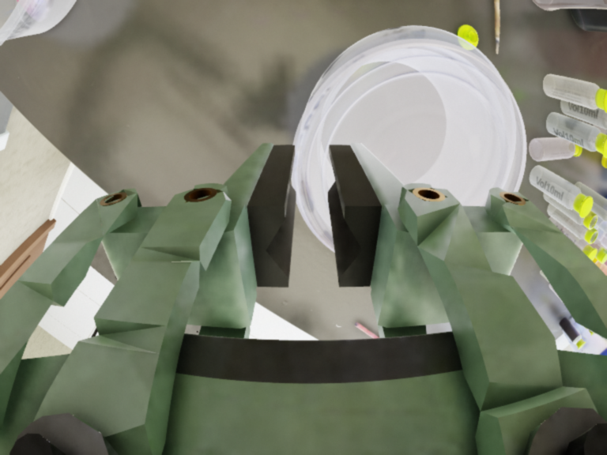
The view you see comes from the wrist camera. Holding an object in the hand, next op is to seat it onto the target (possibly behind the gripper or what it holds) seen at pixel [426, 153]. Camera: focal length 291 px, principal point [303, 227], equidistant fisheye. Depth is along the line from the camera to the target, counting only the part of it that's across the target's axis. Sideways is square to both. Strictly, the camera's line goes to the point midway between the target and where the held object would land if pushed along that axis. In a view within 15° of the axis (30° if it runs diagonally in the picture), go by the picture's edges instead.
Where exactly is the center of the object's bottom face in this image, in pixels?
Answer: [421, 172]
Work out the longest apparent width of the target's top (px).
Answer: 235
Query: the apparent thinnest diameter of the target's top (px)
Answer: 211
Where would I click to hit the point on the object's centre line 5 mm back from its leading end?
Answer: [425, 177]
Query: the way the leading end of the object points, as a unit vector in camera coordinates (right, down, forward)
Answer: [0.00, -0.58, 0.82]
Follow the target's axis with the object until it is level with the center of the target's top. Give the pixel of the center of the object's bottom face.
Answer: [412, 165]
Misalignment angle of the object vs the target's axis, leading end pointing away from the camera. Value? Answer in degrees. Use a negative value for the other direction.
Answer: +1
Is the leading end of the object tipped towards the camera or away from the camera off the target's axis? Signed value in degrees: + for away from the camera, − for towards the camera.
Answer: +1
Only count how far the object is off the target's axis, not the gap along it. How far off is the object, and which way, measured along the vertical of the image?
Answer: 7.5 mm toward the bottom
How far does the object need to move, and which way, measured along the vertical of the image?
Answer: 7.5 mm toward the top
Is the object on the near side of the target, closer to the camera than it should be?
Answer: Yes
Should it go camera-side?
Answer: No.
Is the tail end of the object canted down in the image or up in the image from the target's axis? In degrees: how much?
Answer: 6 degrees down
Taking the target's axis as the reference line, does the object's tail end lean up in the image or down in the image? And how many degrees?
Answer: 6 degrees down
